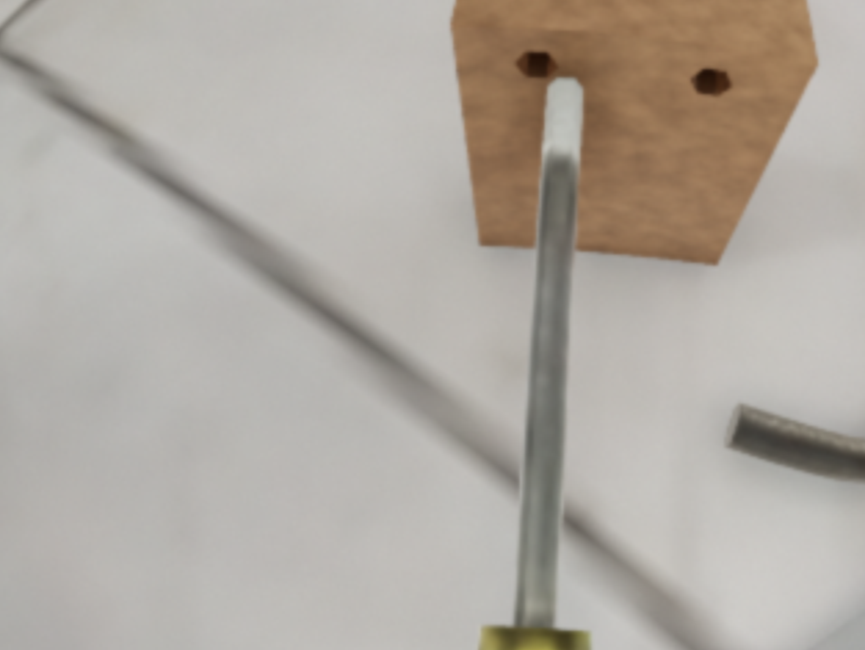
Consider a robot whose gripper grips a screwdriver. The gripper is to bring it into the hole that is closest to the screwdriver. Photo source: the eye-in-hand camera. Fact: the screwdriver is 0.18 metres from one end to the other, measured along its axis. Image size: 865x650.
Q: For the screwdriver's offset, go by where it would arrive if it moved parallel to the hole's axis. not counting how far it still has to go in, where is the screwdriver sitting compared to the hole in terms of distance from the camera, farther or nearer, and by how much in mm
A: farther, 3.6 mm
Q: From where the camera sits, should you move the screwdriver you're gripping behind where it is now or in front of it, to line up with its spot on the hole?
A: In front
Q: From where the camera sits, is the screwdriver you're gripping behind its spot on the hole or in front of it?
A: Behind
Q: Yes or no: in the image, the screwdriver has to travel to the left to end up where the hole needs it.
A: Yes
